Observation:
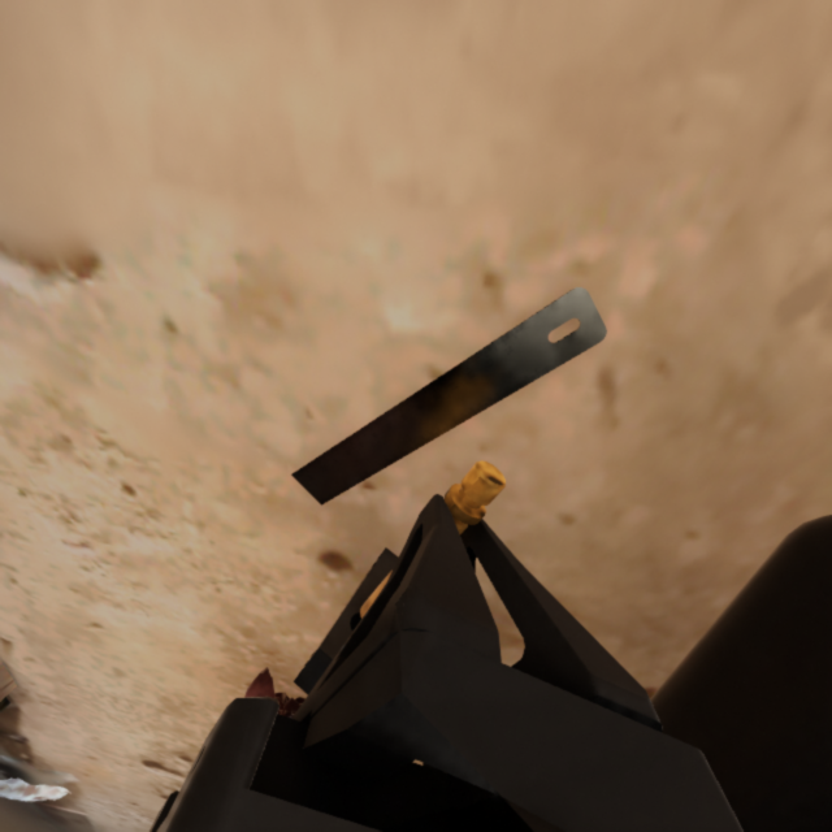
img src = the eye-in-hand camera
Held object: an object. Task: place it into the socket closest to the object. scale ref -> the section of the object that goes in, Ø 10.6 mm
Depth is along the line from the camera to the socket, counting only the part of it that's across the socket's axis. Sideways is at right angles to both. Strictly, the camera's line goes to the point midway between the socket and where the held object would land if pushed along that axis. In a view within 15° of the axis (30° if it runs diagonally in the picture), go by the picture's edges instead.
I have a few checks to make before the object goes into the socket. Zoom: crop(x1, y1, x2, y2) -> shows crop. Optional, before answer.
crop(290, 570, 420, 700)
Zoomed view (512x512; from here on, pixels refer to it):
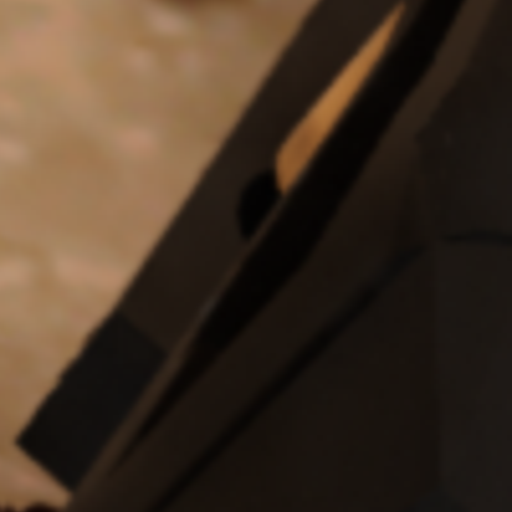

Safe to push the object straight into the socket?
No. Move the object 2 mm towards the camera. Then guide it straight in.
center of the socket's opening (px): (278, 216)
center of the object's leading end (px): (313, 173)
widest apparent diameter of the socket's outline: 97 px
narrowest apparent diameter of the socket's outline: 80 px
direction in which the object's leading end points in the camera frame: [-0.49, 0.76, 0.43]
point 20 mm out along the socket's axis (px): (341, 138)
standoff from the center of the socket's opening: 9 mm
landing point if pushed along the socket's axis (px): (286, 207)
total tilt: 1.5°
